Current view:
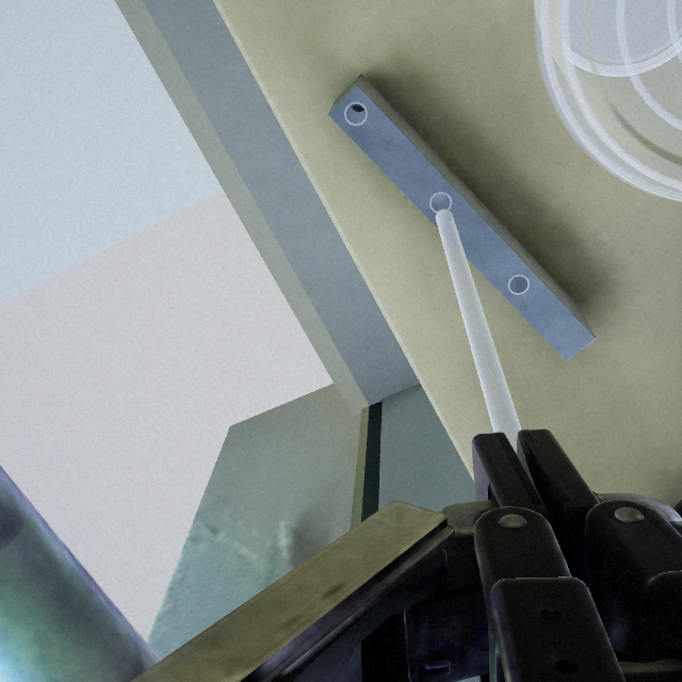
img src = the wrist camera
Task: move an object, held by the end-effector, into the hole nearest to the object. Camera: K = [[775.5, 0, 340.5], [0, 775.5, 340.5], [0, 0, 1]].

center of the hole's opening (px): (440, 202)
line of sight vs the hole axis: 16°
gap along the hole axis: 5.8 mm
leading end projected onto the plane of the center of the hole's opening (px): (443, 212)
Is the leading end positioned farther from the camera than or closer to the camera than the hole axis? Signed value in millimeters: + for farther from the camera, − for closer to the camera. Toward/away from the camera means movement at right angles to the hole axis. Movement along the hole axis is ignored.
3.5
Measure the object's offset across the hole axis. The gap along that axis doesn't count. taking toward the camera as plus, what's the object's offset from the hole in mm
-3.5 mm
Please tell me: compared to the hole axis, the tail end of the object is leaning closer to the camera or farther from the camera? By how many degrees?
6° farther
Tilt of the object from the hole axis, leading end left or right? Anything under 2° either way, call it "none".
left
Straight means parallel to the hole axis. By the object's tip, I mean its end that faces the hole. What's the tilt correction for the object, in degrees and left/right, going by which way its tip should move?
3° right
